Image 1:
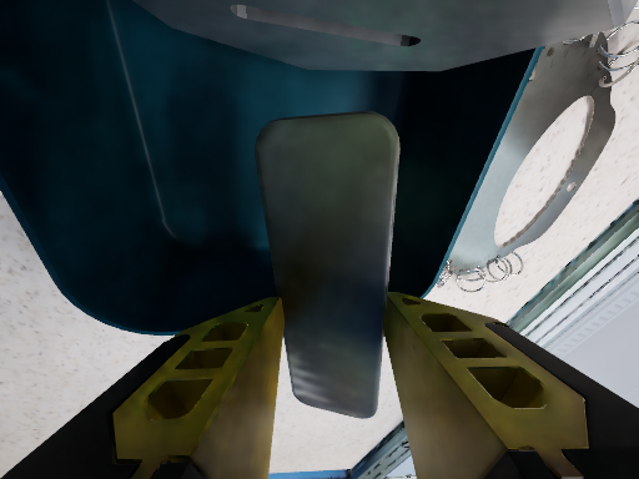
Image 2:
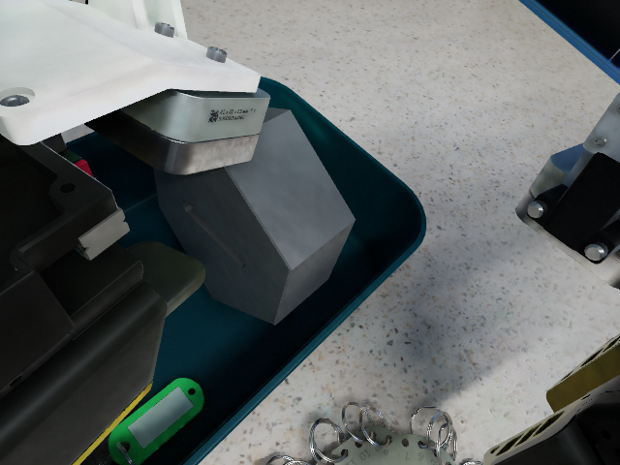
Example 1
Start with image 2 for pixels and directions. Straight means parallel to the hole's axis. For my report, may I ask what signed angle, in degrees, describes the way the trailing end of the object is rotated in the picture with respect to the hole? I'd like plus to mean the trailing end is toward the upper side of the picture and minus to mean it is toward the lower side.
-5°
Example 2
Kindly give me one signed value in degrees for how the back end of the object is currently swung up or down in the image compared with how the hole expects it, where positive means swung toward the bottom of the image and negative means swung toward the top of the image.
+5°
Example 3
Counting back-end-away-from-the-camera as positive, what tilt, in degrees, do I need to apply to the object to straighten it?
9 degrees
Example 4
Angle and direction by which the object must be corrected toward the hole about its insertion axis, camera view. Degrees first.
22° clockwise
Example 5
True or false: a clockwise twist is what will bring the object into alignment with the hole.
True
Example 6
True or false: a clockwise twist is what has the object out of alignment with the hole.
False
